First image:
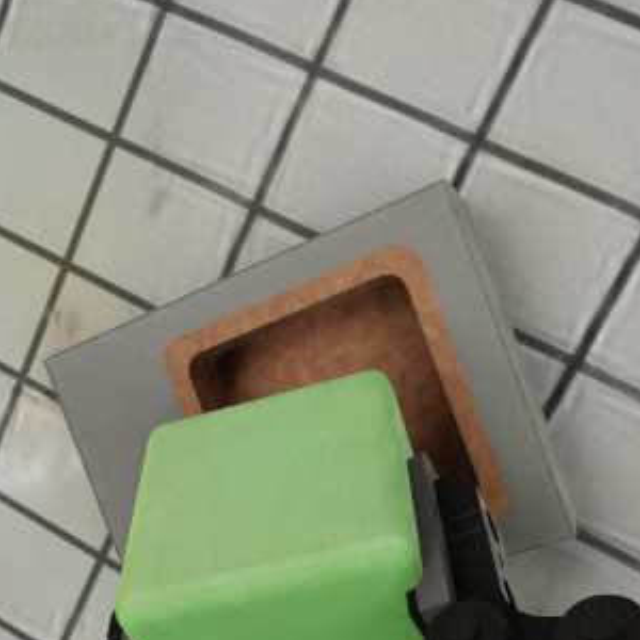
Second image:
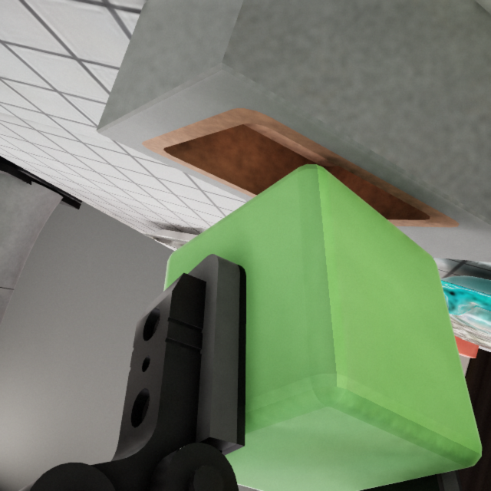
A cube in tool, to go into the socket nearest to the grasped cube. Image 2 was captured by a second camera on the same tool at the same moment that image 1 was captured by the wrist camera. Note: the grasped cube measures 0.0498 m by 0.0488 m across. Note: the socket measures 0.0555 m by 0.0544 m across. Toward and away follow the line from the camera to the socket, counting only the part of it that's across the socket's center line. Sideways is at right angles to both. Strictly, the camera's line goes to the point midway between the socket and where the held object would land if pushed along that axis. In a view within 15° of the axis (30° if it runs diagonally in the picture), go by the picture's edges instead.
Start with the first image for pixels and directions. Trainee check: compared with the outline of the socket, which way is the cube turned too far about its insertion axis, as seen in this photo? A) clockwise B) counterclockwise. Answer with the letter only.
A
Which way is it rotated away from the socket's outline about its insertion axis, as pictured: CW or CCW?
CW
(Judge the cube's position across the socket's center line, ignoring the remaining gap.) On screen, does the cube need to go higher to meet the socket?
Yes
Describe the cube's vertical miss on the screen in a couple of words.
Too far down
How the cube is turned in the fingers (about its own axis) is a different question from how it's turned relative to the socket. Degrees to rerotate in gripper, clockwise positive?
-9°
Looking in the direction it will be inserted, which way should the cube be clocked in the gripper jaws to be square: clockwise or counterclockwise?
Counterclockwise
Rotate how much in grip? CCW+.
+9°
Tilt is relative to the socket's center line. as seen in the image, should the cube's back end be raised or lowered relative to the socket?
it should be raised.
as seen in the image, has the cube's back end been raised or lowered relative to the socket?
it's been lowered.
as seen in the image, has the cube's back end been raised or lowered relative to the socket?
it's been lowered.
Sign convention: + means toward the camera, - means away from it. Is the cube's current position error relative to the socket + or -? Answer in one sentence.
The error is -.
